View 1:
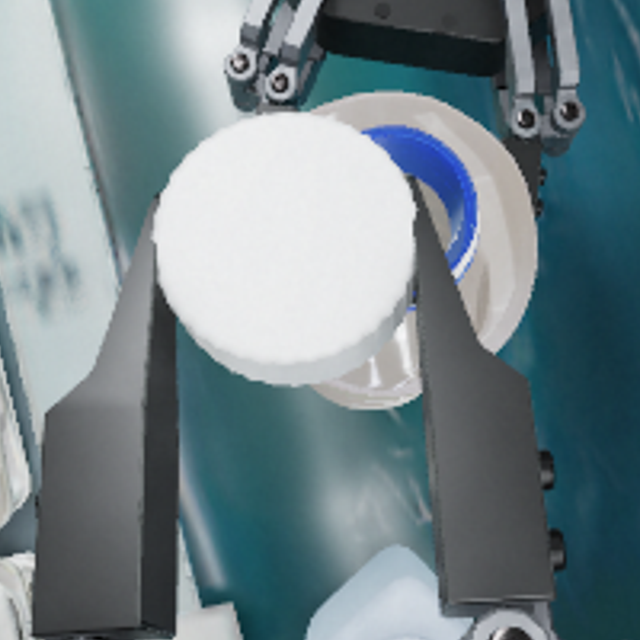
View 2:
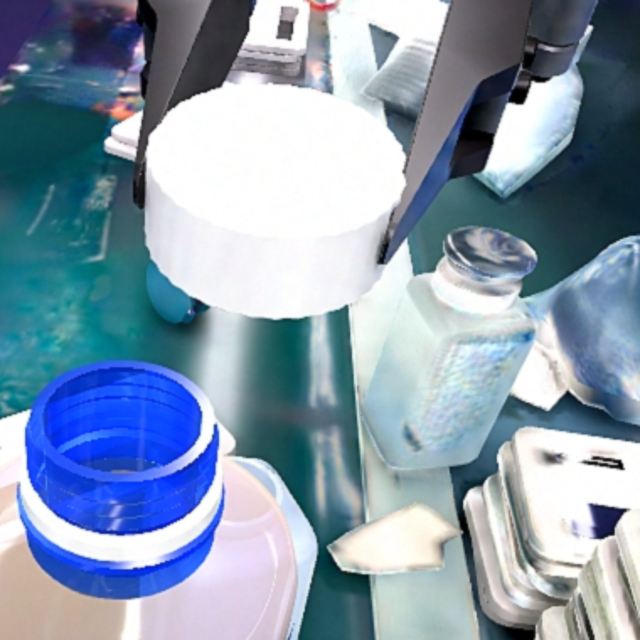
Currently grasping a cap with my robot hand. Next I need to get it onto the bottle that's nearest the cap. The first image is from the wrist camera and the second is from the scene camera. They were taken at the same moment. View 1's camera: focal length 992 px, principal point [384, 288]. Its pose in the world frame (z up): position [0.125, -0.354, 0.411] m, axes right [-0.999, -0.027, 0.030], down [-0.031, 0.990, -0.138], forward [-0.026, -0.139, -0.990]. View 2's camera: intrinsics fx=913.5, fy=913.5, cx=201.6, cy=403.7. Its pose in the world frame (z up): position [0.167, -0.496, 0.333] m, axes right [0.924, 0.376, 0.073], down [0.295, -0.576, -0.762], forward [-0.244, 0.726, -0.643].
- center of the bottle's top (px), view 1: [393, 204]
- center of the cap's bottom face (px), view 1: [294, 265]
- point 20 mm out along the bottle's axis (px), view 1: [398, 177]
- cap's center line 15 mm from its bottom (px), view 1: [285, 231]
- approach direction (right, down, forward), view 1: [-0.03, 0.14, 0.99]
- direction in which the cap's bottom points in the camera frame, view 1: [0.00, 0.28, 0.96]
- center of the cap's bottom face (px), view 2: [267, 236]
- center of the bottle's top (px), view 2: [123, 416]
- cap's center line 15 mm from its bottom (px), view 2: [278, 149]
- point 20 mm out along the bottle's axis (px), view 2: [125, 314]
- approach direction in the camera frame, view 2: [-0.07, 0.76, 0.64]
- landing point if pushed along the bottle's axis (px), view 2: [246, 387]
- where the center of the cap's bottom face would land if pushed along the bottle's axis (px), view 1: [304, 291]
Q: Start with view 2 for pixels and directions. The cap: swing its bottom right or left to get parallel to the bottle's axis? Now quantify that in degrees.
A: left, 1°
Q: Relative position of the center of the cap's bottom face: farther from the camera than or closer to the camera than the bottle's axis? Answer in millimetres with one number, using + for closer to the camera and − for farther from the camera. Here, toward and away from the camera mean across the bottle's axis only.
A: -10.2
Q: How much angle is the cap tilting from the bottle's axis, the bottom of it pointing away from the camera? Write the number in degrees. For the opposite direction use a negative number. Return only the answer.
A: 8
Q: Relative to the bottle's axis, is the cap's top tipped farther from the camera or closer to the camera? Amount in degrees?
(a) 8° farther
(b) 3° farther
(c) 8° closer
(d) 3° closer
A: c
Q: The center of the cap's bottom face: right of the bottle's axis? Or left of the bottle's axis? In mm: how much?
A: right, 20.1 mm
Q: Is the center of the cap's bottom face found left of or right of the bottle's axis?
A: right
